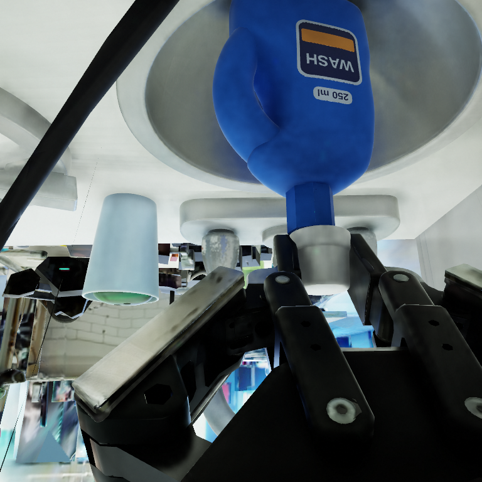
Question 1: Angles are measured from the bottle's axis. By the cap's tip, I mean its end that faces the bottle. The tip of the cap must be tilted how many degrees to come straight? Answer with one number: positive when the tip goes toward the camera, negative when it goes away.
+1.8°

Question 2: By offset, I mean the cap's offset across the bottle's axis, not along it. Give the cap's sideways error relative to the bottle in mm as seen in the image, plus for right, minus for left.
+3 mm
